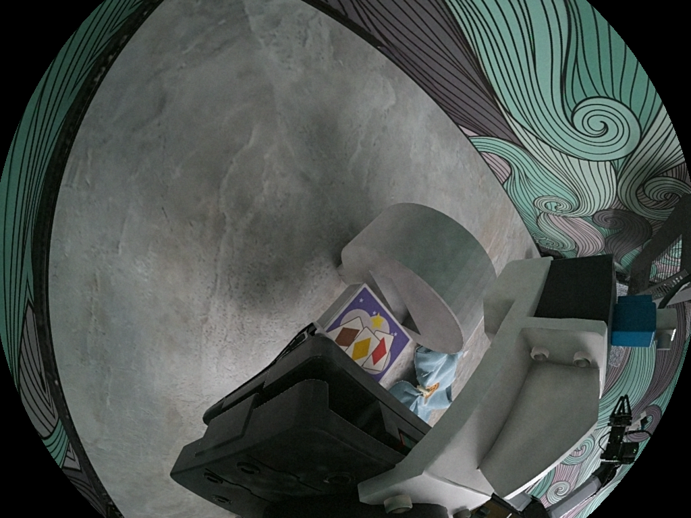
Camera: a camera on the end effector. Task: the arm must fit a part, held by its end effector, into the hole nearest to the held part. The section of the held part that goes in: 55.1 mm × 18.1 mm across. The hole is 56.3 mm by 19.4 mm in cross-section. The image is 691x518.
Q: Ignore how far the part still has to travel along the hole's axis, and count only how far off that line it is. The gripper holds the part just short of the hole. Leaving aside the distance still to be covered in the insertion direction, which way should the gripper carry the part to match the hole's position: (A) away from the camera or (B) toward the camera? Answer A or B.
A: B
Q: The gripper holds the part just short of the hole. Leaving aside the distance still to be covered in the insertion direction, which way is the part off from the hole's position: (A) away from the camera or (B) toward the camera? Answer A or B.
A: A
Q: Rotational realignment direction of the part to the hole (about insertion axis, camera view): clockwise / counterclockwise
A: clockwise
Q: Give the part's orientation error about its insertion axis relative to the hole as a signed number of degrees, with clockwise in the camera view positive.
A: -19°
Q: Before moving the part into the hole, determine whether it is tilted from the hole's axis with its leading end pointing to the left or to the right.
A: Left
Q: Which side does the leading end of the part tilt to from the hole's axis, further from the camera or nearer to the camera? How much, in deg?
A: Further, 6 degrees
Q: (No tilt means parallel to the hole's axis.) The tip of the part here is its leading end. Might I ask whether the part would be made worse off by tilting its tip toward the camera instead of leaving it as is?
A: No
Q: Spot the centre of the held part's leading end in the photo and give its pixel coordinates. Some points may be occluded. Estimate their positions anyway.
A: (383, 311)
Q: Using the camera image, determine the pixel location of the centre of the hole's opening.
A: (397, 305)
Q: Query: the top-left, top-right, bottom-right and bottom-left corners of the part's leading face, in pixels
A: (351, 282), (365, 280), (413, 338), (397, 335)
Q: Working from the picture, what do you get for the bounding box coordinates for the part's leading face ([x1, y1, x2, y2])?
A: [351, 280, 413, 338]
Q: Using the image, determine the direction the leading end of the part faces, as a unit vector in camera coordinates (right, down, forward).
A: [0.64, -0.65, 0.41]
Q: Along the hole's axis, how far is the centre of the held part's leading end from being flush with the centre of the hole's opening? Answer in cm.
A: 0.49 cm
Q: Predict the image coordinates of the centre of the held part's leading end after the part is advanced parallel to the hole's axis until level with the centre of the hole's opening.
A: (387, 306)
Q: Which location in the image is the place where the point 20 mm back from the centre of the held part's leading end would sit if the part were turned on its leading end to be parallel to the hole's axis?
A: (362, 333)
